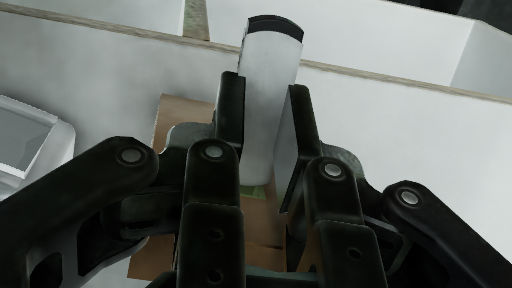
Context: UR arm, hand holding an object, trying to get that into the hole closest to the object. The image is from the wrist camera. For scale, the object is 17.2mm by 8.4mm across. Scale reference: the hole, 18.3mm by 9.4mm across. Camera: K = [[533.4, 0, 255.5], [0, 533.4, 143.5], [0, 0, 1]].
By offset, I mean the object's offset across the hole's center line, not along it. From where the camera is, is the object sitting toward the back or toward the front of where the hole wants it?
back
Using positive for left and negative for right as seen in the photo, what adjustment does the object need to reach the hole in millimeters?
+3.8 mm
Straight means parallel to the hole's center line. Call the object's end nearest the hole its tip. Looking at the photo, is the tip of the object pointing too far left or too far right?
It's pointing too far right.
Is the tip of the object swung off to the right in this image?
Yes.
